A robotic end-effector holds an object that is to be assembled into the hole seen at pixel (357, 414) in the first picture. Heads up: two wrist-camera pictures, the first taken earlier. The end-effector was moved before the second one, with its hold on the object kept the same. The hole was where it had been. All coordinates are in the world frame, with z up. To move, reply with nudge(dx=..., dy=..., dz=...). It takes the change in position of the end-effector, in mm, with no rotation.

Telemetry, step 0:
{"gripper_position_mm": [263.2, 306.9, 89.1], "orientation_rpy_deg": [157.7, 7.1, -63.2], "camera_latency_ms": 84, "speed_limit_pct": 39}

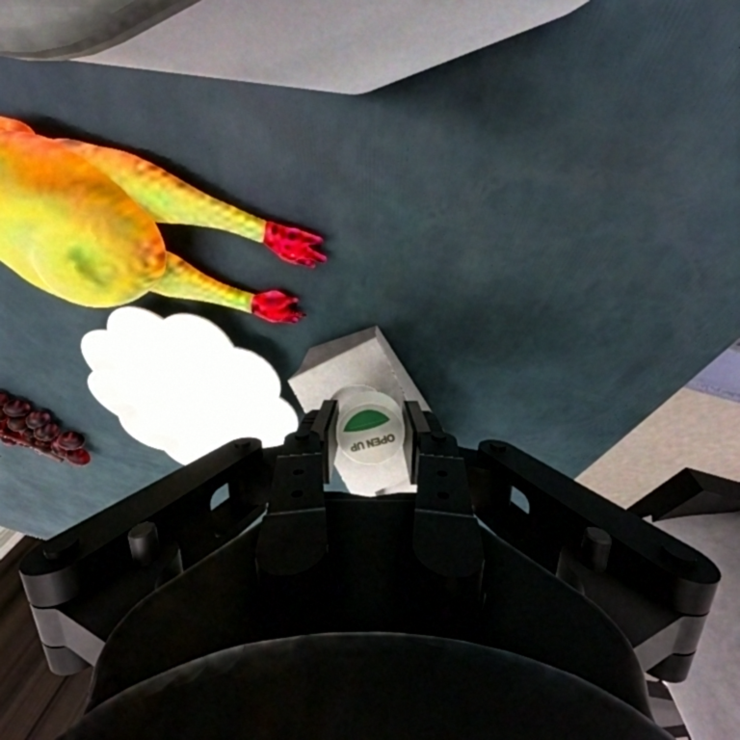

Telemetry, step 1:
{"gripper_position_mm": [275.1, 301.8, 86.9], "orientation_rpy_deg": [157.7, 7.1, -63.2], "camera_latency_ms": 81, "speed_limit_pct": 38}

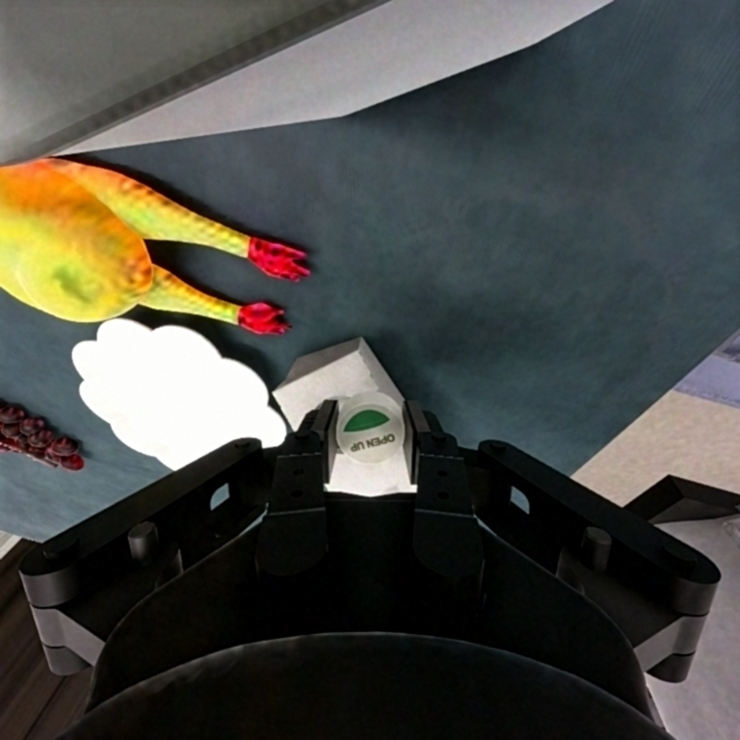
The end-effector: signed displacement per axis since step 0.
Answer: [11.9, -5.1, -2.2]

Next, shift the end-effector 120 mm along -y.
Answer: nudge(dx=0.0, dy=-120.0, dz=0.0)
